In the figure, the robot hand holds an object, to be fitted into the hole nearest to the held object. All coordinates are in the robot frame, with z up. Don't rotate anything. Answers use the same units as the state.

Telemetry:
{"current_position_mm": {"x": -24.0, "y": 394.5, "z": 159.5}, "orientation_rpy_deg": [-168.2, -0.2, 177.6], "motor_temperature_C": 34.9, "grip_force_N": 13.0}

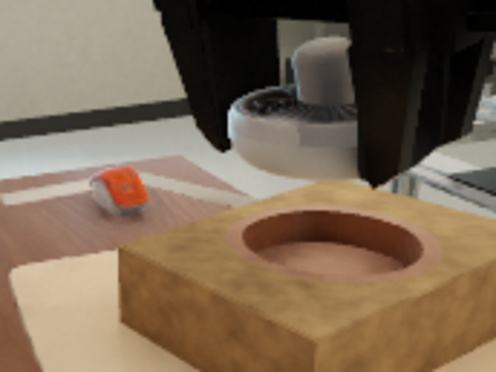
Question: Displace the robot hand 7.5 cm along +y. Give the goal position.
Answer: {"x": -24.0, "y": 469.5, "z": 159.5}
